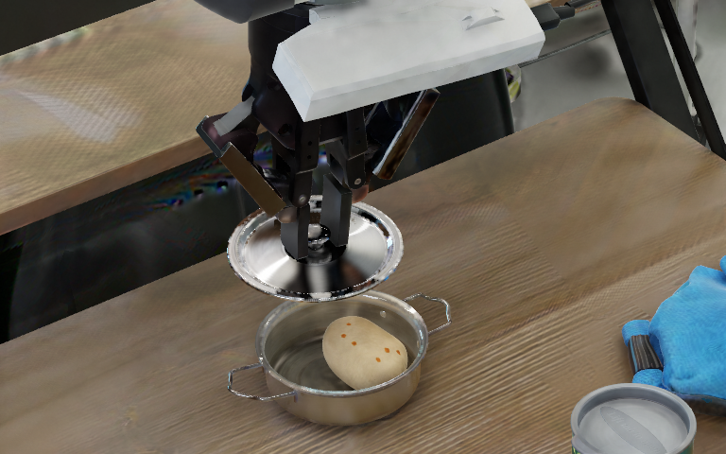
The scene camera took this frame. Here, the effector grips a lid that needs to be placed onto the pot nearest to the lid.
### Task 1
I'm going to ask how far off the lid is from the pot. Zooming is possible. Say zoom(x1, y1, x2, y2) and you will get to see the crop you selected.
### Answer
zoom(210, 104, 560, 454)
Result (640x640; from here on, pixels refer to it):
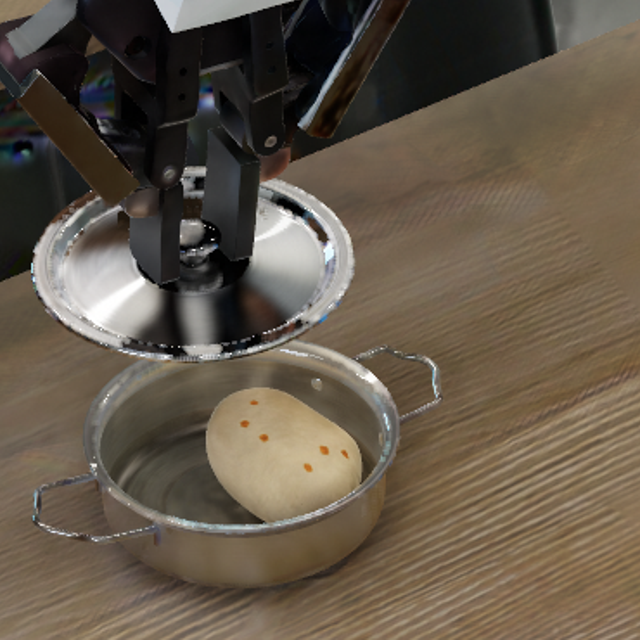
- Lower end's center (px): (193, 269)
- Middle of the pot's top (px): (241, 429)
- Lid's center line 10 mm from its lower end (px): (192, 243)
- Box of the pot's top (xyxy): [81, 334, 400, 529]
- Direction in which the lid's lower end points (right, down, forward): [0.02, 0.81, 0.59]
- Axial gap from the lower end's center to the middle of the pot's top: 54.8 mm
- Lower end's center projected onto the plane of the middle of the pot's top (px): (199, 411)

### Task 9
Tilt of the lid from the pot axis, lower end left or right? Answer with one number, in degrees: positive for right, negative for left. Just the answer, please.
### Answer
-1

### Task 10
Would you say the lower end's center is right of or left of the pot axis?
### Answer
Left

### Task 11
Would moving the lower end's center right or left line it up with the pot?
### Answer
Right

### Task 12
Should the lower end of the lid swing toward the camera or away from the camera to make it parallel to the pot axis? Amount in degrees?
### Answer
1° toward

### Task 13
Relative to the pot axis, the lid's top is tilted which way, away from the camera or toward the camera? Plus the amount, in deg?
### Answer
1° toward

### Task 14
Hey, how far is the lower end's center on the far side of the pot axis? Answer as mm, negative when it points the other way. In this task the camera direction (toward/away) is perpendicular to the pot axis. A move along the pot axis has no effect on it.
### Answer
+9.8

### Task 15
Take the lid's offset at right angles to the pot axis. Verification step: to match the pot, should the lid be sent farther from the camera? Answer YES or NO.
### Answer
NO
